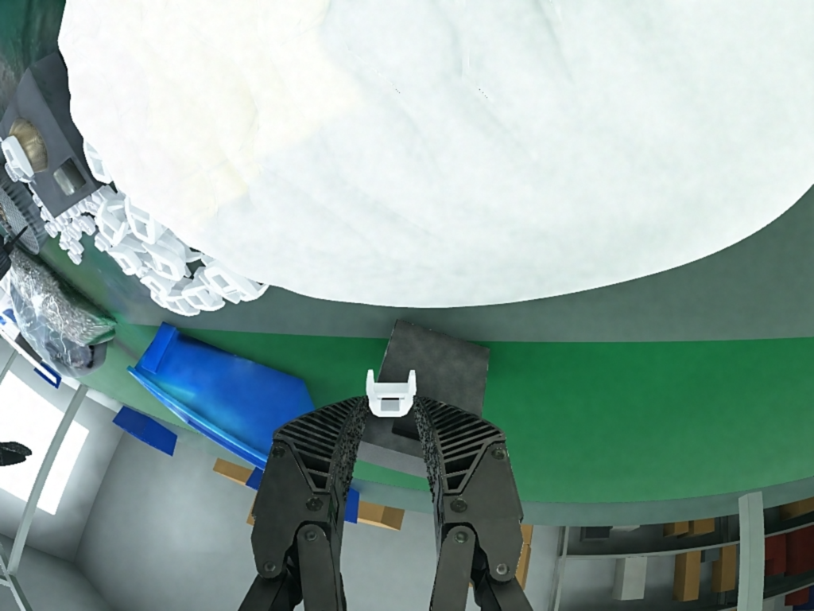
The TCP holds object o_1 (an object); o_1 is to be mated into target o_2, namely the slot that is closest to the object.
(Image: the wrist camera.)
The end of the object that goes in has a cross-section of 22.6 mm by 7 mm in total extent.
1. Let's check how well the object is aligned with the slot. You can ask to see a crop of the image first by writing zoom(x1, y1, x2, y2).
zoom(280, 310, 480, 510)
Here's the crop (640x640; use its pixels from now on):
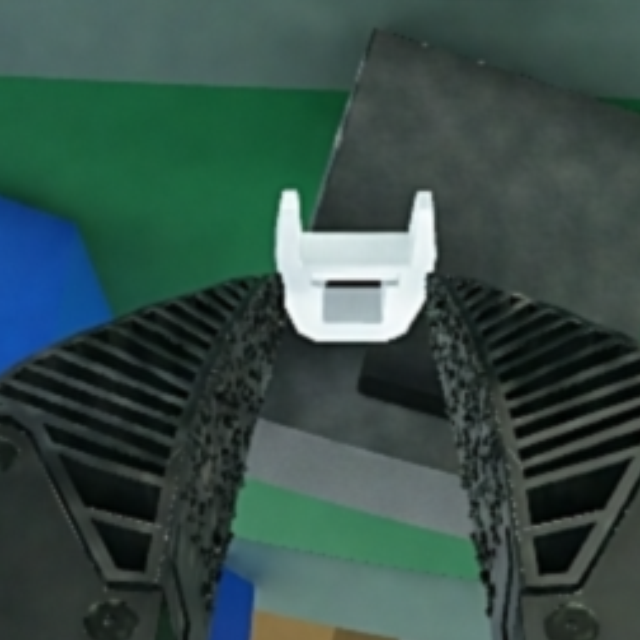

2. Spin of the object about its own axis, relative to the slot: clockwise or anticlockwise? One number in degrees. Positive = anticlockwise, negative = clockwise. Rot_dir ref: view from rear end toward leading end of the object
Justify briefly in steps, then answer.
Across its leading end, its midline runs from x=304, y=324 to x=396, y=324
Matched to the slot, that would run from x=306, y=315 to x=395, y=334
So it's rolled about 15° anticlockwise
Final answer: 15

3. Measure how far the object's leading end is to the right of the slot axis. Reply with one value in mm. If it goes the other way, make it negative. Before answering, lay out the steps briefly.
Leading end at x=350, y=325, slot at x=438, y=387
Gap along the axis ≈ 1.8 mm
Pushed straight in, it lands at x=348, y=328
Its miss has a component of 89.6 px to the left
Scale that way ≈ 6.16 px/mm
Offset = 89.6 / 6.16 = 14.5 mm
Final answer: -14.5

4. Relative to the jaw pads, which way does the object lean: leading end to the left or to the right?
Left

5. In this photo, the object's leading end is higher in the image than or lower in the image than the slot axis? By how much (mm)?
8.9 mm higher

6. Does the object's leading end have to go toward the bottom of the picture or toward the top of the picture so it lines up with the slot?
Down

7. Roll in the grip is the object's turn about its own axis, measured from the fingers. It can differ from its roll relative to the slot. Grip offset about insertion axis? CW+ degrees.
-2°

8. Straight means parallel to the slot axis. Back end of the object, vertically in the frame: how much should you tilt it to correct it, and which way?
14°, down

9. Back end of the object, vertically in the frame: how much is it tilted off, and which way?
14°, up

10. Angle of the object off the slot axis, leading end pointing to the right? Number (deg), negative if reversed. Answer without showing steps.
8

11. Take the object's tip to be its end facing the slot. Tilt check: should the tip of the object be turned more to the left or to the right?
left
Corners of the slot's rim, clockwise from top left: x=369, y=338, x=518, y=380, x=506, y=435, x=354, y=393
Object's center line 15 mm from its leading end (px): x=354, y=270
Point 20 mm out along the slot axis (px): x=471, y=349
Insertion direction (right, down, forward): [-0.21, 0.58, 0.79]
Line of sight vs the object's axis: 33 deg
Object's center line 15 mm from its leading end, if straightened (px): x=368, y=292
